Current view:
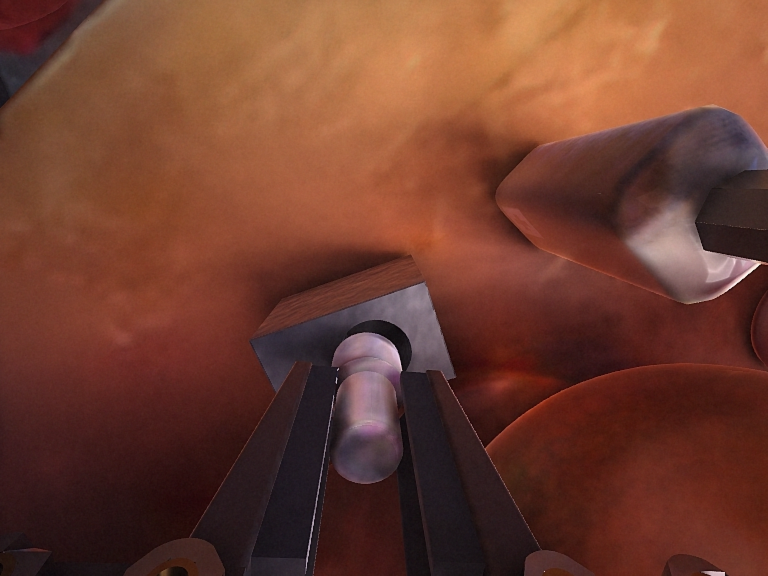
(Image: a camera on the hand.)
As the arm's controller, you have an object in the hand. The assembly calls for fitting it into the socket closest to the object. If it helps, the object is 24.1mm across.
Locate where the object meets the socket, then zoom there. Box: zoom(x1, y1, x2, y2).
zoom(220, 260, 470, 510)
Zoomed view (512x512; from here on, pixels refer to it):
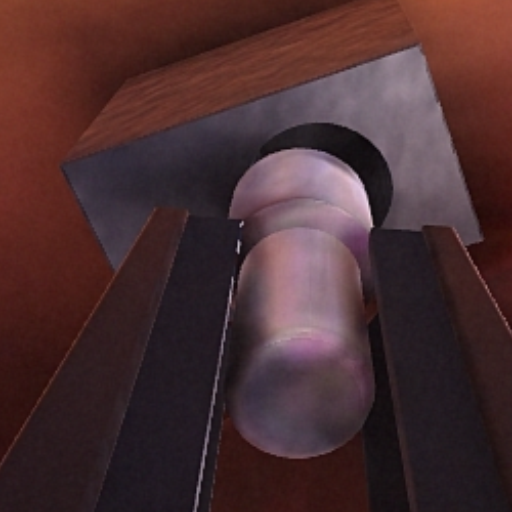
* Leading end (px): [300, 209]
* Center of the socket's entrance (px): [318, 191]
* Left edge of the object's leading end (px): [231, 209]
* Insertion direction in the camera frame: [-0.03, -0.28, 0.96]
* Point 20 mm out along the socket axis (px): [319, 251]
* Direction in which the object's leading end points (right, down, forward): [-0.05, -0.27, 0.96]
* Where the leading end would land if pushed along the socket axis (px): [300, 195]
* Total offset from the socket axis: 3.4 mm
